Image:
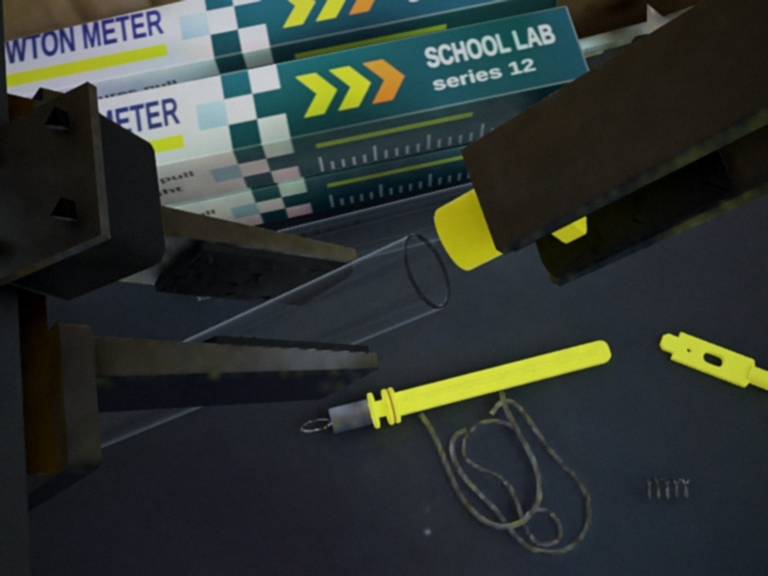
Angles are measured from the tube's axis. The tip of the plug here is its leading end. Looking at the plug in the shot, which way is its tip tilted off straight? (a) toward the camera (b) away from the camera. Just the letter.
a

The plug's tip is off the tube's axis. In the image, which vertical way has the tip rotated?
Down

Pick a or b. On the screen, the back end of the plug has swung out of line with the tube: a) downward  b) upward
b

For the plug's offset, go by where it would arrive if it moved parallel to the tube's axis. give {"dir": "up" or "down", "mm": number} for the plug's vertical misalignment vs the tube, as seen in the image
{"dir": "up", "mm": 4.3}

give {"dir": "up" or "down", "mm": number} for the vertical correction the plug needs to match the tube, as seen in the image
{"dir": "down", "mm": 4.3}

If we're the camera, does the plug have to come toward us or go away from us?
toward us

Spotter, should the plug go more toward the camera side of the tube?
Yes

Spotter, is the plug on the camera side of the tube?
No
